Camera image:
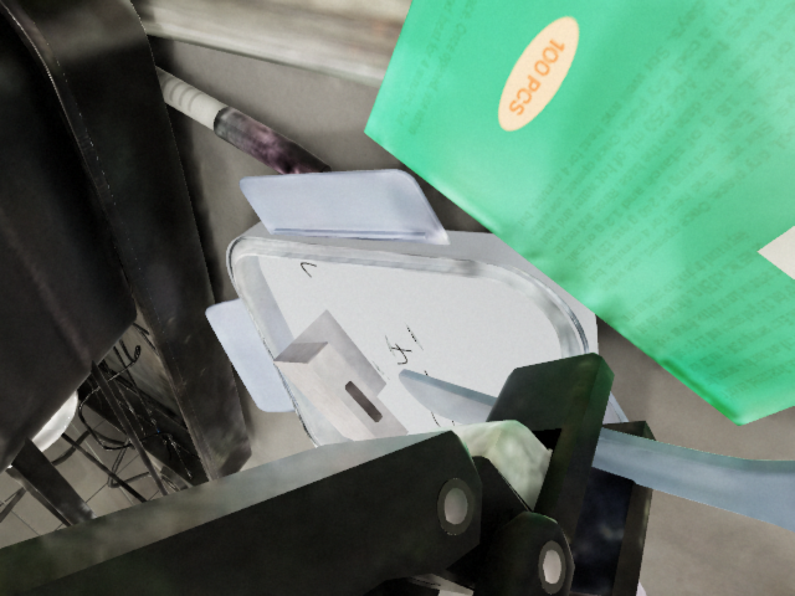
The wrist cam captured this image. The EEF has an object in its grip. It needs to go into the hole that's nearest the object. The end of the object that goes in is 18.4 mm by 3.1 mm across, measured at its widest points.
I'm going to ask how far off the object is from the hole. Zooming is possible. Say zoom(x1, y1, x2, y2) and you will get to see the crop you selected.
zoom(320, 240, 520, 440)
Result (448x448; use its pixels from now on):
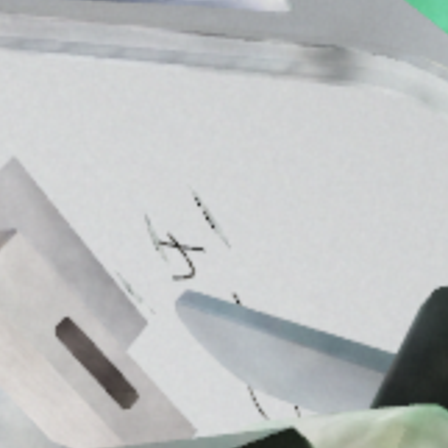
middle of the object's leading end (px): [199, 332]
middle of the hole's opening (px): [97, 363]
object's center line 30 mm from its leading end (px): [320, 367]
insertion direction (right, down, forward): [-0.47, 0.09, 0.88]
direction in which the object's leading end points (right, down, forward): [-0.45, 0.02, 0.89]
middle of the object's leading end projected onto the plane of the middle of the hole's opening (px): [106, 321]
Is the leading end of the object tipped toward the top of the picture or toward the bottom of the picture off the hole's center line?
up
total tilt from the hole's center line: 4°
